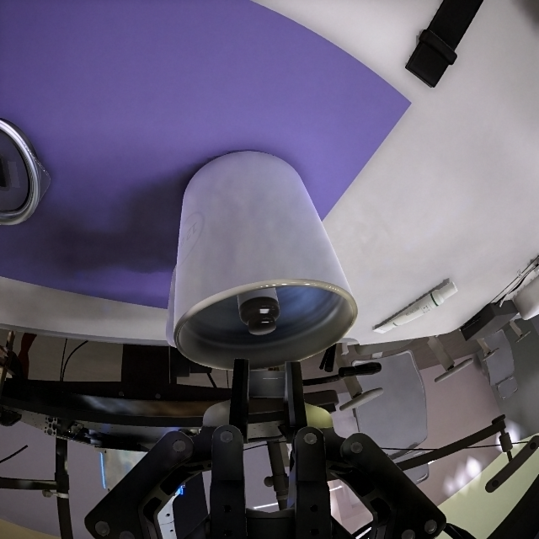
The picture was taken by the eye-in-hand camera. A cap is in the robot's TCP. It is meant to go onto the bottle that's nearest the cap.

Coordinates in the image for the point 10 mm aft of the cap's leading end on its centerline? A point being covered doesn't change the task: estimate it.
(266,390)

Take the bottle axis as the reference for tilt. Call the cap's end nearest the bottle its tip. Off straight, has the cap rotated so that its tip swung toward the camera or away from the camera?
Toward the camera

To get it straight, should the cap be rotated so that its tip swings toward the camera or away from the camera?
Away from the camera

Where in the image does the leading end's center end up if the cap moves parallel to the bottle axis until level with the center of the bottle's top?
(259,328)

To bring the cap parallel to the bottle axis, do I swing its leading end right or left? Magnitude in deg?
11 degrees left

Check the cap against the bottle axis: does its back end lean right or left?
Left

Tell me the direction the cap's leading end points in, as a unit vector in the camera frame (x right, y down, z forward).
[0.02, -0.90, 0.43]

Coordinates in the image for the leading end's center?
(267,372)

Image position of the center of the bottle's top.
(262,328)

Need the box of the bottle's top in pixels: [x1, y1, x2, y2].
[248, 321, 276, 334]

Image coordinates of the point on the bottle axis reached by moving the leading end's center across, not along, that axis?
(270,371)
